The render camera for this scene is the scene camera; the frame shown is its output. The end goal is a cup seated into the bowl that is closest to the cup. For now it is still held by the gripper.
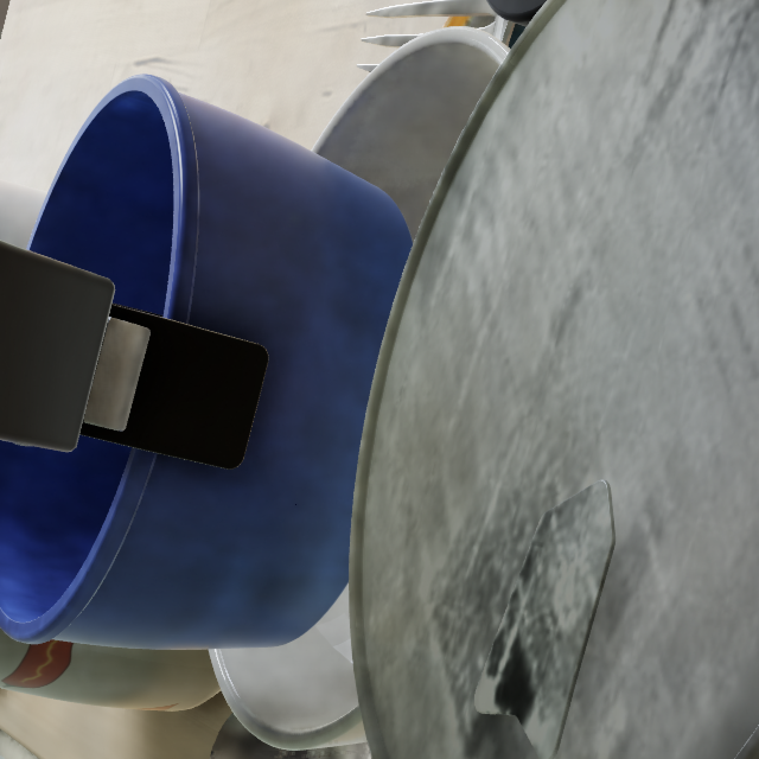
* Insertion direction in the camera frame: [0.88, 0.23, 0.40]
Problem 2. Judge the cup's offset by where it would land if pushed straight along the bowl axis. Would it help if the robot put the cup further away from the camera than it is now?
No
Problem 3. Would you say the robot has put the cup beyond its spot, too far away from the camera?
Yes
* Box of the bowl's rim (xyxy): [211, 42, 536, 729]
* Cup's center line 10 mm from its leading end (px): (266, 403)
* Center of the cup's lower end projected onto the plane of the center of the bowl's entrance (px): (334, 419)
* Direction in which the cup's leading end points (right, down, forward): [0.89, 0.22, 0.40]
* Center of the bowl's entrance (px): (356, 380)
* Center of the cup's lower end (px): (312, 414)
